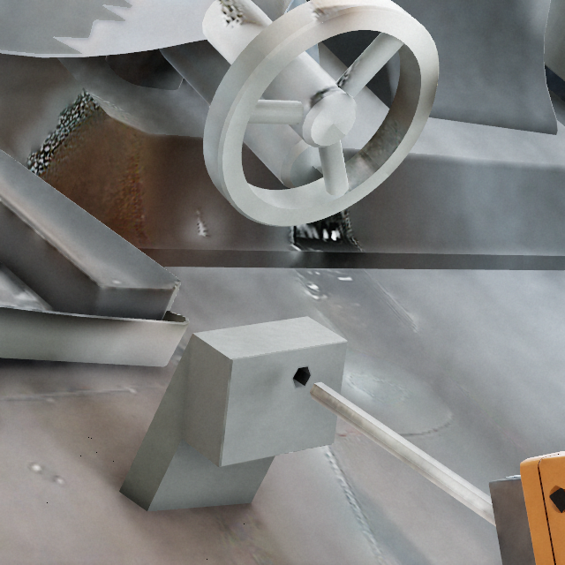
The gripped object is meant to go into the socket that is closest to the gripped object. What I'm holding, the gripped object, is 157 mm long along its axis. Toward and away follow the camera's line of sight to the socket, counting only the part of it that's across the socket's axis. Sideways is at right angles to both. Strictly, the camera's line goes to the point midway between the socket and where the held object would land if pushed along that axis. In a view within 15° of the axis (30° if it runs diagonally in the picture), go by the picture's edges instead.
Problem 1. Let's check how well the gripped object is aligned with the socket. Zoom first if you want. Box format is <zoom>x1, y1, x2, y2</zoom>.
<zoom>250, 340, 370, 460</zoom>
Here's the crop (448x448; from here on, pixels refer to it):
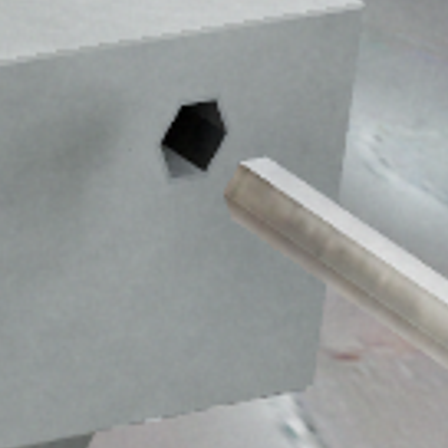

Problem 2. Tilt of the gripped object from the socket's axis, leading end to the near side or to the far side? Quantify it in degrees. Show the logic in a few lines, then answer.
If it were straight, the gripped object would be seen about 44° from end-on
It's seen about 46° from end-on
Its tail end leans 46 - 44 = 2° to the far side, so its leading end points to the near side
Final answer: 2° to the near side

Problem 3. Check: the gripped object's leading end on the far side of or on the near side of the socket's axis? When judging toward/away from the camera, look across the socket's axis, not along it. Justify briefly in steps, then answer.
Leading end at (248, 187), socket at (193, 139)
Gap along the axis ≈ 13.5 mm
Pushed straight in, it lands at (156, 126)
Its miss has a component of 38.2 px to the near side
Scale that way ≈ 8.49 px/mm
Offset = 38.2 / 8.49 = 4.5 mm
Final answer: near side
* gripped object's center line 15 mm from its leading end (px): (357, 262)
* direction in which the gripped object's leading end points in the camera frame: [-0.58, -0.36, 0.73]
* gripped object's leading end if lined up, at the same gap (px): (286, 200)
